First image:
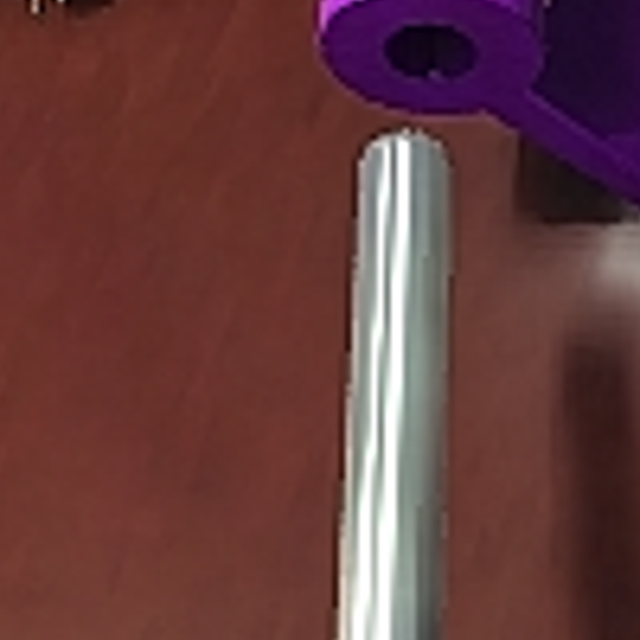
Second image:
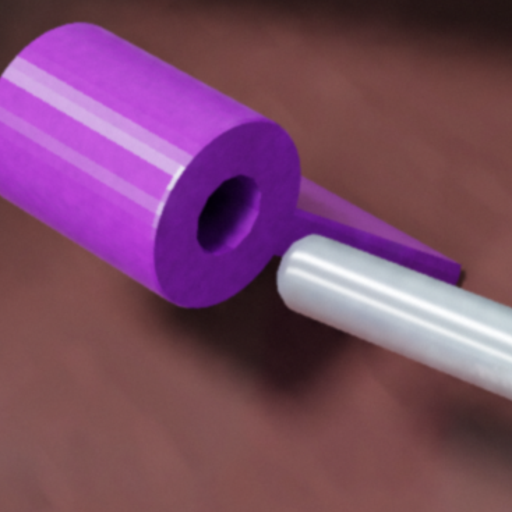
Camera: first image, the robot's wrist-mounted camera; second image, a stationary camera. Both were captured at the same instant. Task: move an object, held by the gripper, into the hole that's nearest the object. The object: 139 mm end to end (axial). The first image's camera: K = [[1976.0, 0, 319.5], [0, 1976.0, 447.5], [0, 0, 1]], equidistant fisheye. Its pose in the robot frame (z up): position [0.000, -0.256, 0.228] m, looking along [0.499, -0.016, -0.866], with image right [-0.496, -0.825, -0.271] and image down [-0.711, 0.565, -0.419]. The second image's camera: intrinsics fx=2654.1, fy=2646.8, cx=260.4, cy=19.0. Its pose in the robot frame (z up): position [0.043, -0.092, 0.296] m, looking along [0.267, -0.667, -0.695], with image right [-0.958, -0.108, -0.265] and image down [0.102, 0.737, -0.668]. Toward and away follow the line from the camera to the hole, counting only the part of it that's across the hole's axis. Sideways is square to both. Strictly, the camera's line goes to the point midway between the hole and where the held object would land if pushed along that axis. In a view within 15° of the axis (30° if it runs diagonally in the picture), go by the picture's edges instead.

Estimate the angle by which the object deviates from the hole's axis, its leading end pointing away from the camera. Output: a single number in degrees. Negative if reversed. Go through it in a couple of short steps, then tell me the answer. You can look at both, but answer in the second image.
If it were straight, the object would be seen about 55° from end-on
It's seen about 51° from end-on
Its back end leans 55 - 51 = 4° toward the camera, so its leading end points away from the camera
Answer: 4
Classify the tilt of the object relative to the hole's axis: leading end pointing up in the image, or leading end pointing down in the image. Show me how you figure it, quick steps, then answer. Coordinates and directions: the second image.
Leading end at (294, 267)
20 mm back along its center line: (418, 316)
If it were straight, that would be at (415, 338)
The difference has a component of 20.7 px up in the image
At about 8.52 px/mm, that's 20.7 / 8.52 = 2.4 mm
Its back end leans asin(2.4 / 20) = 7° that way, so its leading end points down in the image
Answer: Down
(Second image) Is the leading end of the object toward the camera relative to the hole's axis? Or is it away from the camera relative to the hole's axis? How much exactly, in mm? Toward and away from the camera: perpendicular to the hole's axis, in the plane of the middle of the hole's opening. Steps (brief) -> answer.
The second image: leading end at (294, 267), hole at (229, 215)
The first image: leading end at (405, 148), hole at (431, 53)
Let g be the gap along the axis, d the offset away from the second image's camera, and s the offset downward in the second image
s ≈ 1.5 mm
In the second image it looks 10.2 mm out along the axis: 0.8 g + 0.59 d = 10.2
In the first image it looks -1.9 mm across the axis (right is positive): 0.63 d - 0.78 s = -1.9
Solving: g = 13.6 mm, d = -1.2 mm
Answer: Toward, 1.2 mm
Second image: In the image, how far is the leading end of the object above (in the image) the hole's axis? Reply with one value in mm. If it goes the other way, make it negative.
-1.5
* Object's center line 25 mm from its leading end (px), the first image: (400, 330)
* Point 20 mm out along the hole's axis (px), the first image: (418, 199)
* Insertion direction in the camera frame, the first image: [0.10, -0.91, 0.41]
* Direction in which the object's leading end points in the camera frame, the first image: [0.05, -0.85, 0.53]
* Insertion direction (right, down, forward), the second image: [-0.70, -0.36, 0.61]
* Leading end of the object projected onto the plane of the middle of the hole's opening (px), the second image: (218, 222)
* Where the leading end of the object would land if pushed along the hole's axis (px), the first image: (415, 51)
